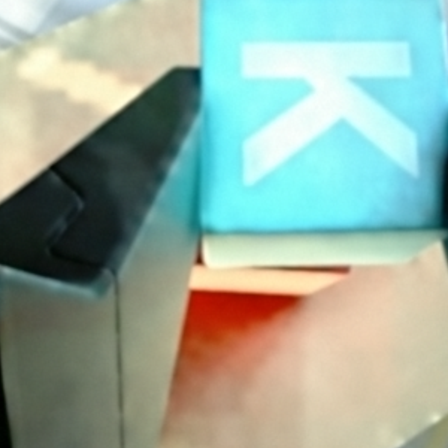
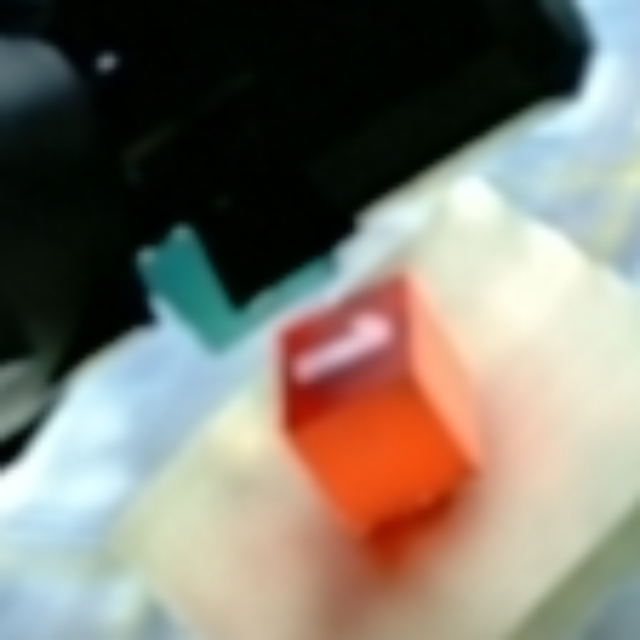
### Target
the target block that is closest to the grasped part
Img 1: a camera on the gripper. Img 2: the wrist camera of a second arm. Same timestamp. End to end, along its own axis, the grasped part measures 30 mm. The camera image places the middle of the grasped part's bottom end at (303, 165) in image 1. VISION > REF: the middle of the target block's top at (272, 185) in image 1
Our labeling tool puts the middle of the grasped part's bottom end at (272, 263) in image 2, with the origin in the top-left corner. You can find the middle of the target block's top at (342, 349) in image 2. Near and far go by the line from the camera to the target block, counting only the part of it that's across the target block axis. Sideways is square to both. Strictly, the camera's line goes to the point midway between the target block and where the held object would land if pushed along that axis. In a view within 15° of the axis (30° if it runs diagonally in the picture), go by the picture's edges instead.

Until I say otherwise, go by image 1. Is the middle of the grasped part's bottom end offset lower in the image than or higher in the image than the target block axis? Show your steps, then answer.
Lower end at (303, 165), target block at (272, 185)
Gap along the axis ≈ 27.2 mm
Pushed straight on, it lands at (264, 203)
Its miss has a component of 18.5 px down in the image
Scale that way ≈ 5.63 px/mm
Offset = 18.5 / 5.63 = 3.3 mm
=> Lower
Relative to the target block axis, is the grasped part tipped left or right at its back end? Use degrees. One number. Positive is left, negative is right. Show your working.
Lower end at (303, 165)
30 mm back along its center line: (327, 104)
If it were straight, that would be at (367, 100)
The difference has a component of 38.9 px left
At about 8.42 px/mm, that's 38.9 / 8.42 = 4.6 mm
Its back end leans asin(4.6 / 30) = 9° that way, so its lower end points right
=> 9
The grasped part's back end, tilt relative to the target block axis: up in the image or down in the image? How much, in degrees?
Down, 1°
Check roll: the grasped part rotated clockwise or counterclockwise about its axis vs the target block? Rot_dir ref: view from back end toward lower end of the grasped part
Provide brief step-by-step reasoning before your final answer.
Across its lower end, its midline runs from (203, 166) to (401, 163)
Matched to the target block, that would run from (204, 161) to (401, 168)
So it's rolled about 3° counterclockwise
=> Counterclockwise
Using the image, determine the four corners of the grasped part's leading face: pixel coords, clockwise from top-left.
(203, 71), (394, 69), (408, 264), (204, 268)
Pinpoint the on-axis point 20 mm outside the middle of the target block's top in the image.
(299, 156)
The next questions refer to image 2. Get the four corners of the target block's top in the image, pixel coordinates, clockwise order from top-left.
(273, 327), (407, 265), (416, 372), (277, 436)
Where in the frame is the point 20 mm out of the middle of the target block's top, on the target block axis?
(295, 275)
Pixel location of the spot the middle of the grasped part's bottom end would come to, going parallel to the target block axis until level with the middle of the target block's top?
(337, 364)
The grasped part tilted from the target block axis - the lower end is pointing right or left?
Right
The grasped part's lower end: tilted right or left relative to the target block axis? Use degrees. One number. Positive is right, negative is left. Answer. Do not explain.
9
